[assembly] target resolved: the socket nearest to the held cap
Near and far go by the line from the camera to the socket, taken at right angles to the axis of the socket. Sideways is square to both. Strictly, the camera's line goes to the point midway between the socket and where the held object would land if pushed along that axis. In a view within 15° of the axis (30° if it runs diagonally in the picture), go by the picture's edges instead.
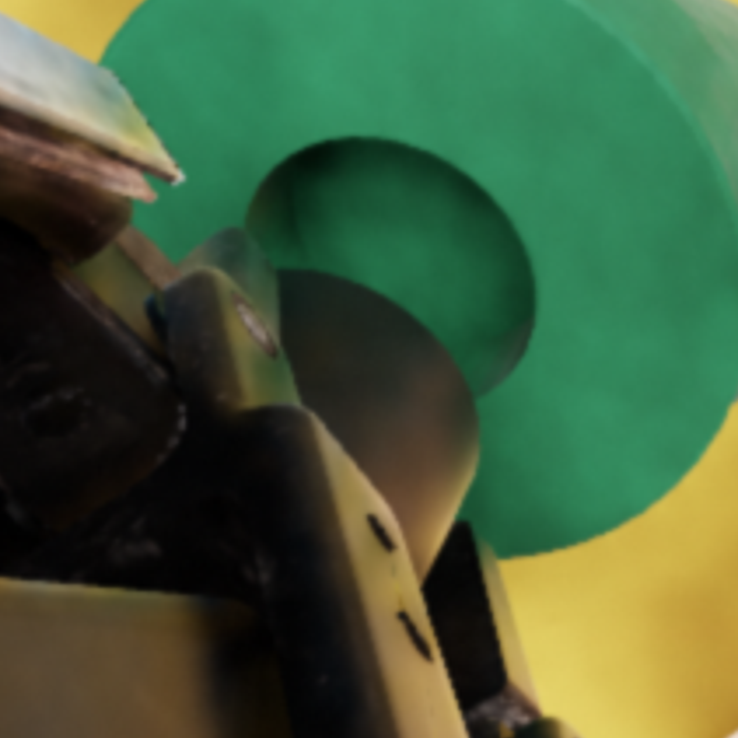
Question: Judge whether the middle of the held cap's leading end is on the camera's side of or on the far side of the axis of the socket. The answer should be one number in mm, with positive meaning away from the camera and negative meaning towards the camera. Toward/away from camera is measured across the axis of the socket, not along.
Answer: 6
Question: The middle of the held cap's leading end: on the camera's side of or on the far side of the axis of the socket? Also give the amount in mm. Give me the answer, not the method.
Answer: far side, 6 mm
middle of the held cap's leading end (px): [323, 409]
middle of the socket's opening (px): [384, 280]
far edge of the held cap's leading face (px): [261, 500]
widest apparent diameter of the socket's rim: 314 px
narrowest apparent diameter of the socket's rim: 251 px
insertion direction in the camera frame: [0.43, -0.58, 0.69]
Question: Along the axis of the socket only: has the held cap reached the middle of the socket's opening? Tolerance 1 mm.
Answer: no
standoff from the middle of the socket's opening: 19 mm
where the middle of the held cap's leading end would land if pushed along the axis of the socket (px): [379, 324]
